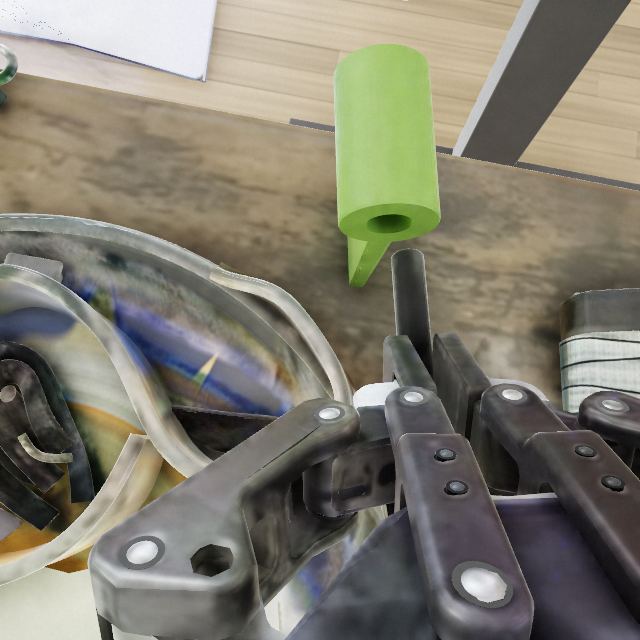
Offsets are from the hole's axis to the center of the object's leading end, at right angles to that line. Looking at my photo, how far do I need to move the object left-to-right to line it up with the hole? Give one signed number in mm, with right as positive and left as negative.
-5 mm
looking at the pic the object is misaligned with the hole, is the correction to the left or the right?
to the left
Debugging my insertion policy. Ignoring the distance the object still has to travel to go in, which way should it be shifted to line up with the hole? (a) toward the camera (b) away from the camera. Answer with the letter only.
a
